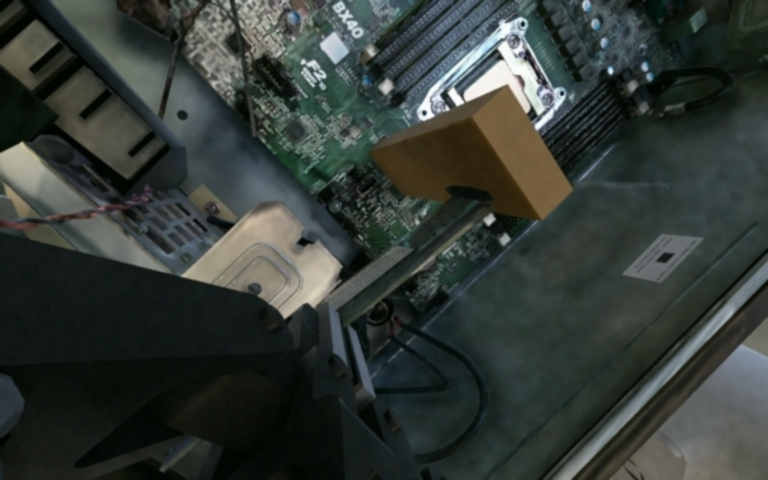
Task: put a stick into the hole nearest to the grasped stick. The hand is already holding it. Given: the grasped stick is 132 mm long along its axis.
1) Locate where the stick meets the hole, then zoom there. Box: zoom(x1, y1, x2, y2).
zoom(270, 70, 600, 400)
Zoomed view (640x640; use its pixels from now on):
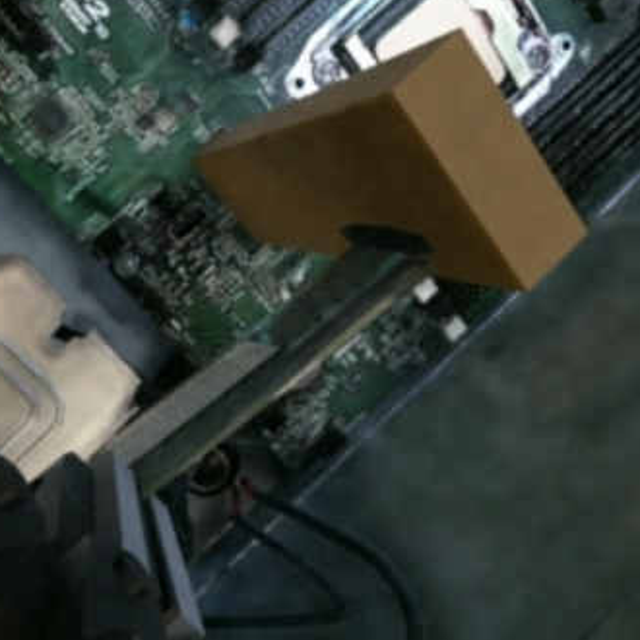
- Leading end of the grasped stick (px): [392, 252]
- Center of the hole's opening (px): [380, 239]
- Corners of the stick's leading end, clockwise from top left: [359, 239], [431, 261], [436, 269], [363, 245]
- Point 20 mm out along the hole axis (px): [311, 304]
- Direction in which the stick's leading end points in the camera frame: [0.78, -0.62, -0.03]
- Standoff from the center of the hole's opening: 6.6 mm
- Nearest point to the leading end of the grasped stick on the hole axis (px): [358, 260]
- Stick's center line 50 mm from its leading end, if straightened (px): [187, 445]
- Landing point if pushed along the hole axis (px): [419, 227]
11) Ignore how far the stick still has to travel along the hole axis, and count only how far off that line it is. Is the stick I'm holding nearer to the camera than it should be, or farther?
It's nearer than it should be.
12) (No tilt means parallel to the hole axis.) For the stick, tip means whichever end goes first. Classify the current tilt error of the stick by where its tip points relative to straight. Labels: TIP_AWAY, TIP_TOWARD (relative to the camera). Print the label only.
TIP_TOWARD
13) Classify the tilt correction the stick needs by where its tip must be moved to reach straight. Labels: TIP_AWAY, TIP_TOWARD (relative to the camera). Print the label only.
TIP_AWAY
